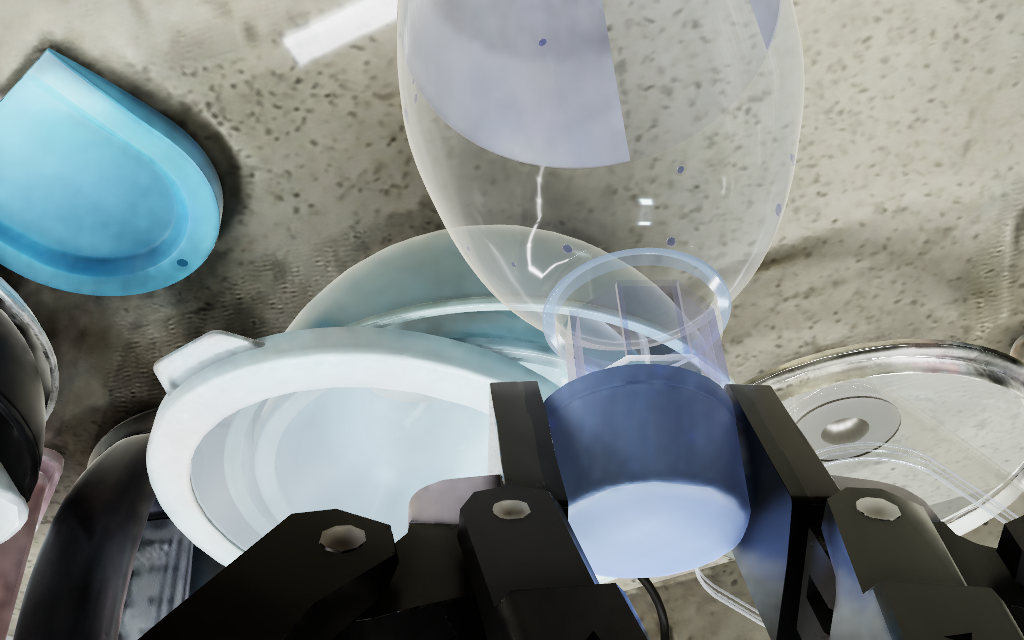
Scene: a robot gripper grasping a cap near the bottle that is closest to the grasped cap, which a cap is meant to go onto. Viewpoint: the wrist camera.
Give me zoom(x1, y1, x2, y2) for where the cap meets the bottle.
zoom(430, 210, 820, 600)
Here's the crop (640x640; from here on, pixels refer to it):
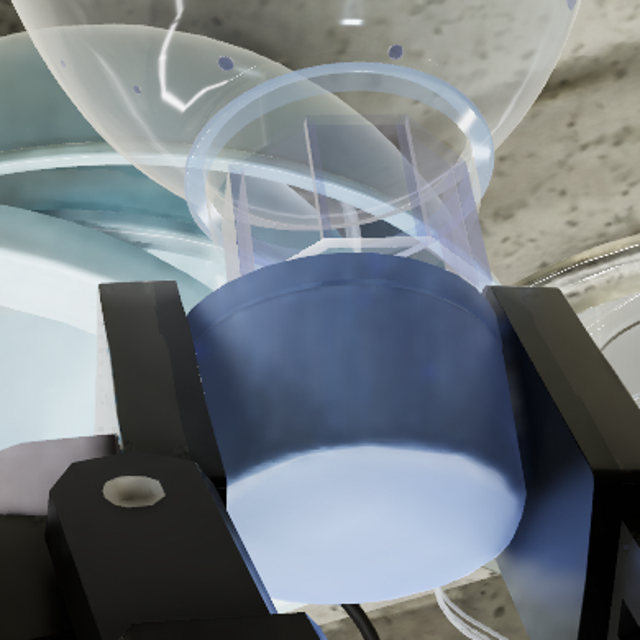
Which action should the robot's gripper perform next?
Shift the cap 3 mm right. Then slide it straight on.
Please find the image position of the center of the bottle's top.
[361, 315]
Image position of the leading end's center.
[333, 349]
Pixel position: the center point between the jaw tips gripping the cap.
[320, 379]
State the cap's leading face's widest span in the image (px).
330 px
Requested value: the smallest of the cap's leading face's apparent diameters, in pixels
183 px
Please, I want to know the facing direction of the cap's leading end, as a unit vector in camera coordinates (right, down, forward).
[-0.03, -0.77, 0.63]
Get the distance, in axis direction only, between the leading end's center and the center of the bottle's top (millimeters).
4 mm
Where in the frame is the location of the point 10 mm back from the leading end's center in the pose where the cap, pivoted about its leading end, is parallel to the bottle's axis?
[346, 442]
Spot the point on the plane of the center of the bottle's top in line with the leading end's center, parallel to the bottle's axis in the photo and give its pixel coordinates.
[328, 315]
